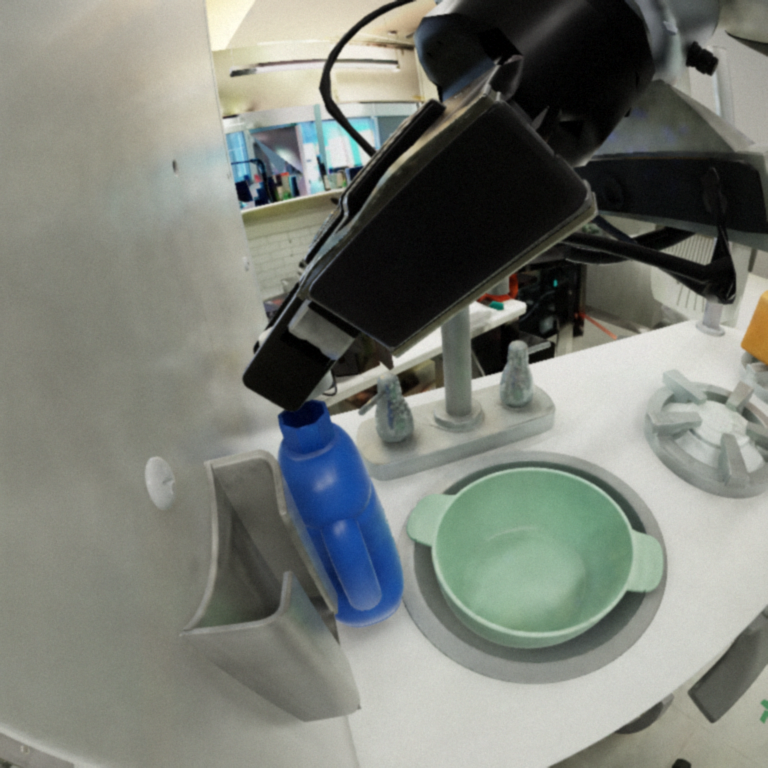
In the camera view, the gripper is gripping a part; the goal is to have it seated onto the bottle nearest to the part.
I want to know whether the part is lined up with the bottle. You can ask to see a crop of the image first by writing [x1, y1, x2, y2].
[260, 360, 370, 470]
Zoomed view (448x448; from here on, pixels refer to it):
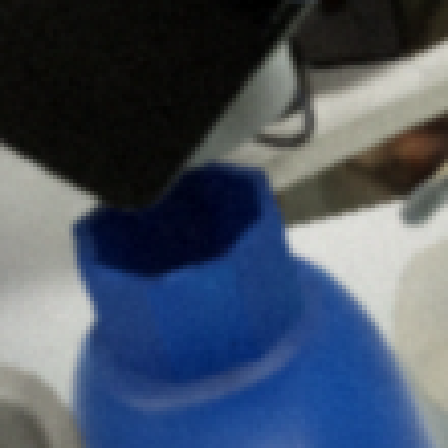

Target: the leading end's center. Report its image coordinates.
(163, 117)

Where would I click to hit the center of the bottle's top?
(174, 218)

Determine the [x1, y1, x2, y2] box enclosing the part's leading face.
[32, 52, 297, 190]

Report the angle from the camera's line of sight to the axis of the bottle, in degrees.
58

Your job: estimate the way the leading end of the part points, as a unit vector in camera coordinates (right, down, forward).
[0.15, 0.87, 0.47]

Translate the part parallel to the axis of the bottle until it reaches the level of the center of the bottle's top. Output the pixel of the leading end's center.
(182, 179)

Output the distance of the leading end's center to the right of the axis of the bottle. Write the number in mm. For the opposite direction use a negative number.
2

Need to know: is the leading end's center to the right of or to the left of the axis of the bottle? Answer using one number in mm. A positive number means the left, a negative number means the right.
-2

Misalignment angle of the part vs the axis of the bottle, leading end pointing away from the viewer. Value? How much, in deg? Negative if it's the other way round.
-3

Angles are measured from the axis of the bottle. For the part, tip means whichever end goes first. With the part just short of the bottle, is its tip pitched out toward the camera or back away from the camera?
Out toward the camera

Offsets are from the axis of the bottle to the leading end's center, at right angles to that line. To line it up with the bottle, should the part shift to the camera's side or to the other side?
the camera's side
